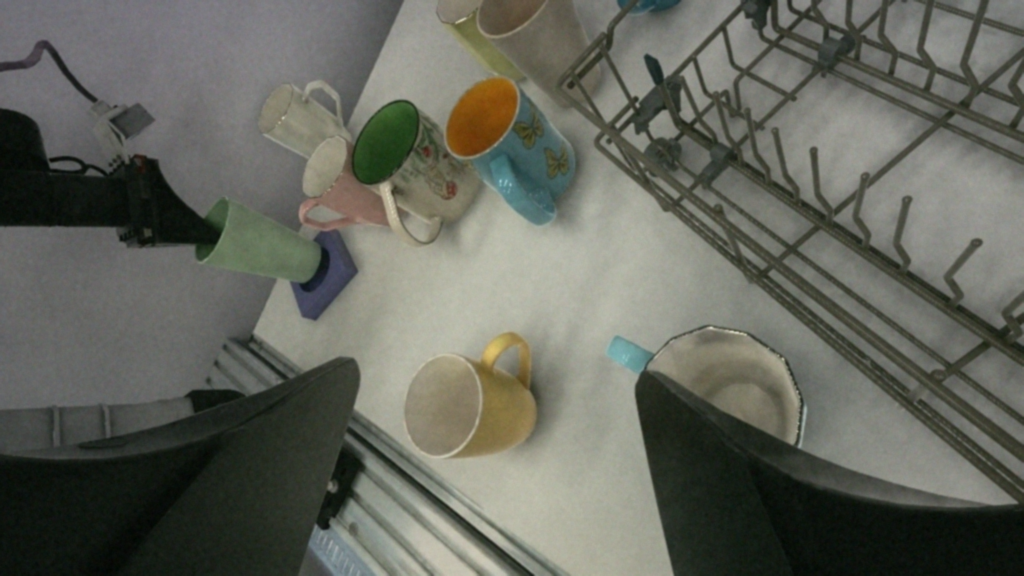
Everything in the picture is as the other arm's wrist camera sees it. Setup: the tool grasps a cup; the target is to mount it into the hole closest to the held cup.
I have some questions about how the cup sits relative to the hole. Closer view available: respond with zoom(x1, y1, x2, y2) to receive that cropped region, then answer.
zoom(180, 160, 370, 350)
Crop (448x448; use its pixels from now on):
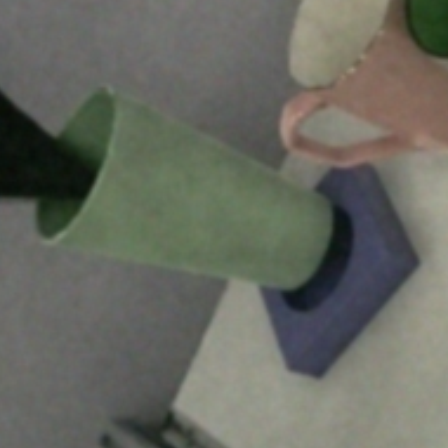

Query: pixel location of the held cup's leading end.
[304, 242]

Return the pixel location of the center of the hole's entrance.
[315, 257]

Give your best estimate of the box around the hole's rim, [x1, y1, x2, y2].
[280, 204, 353, 312]

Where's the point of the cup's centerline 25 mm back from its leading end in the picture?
[265, 229]

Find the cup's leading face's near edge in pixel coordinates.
[328, 251]

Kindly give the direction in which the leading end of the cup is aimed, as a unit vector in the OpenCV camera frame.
[0.59, 0.28, 0.75]

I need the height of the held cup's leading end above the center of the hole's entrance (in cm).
0.31

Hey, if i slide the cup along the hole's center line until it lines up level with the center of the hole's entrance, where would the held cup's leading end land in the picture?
[309, 244]

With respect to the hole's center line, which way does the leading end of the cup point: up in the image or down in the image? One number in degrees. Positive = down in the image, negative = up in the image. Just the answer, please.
-1

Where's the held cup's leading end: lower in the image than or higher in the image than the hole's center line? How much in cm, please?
0.62 cm higher

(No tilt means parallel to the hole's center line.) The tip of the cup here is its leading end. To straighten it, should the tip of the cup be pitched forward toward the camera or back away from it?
The tip should be pitched back away from the camera.

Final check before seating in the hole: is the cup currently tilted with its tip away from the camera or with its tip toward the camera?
It is tilted with its tip 4° toward the camera.

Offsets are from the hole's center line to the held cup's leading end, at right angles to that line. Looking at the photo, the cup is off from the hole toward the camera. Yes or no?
No

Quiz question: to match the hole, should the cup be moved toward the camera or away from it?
Toward it
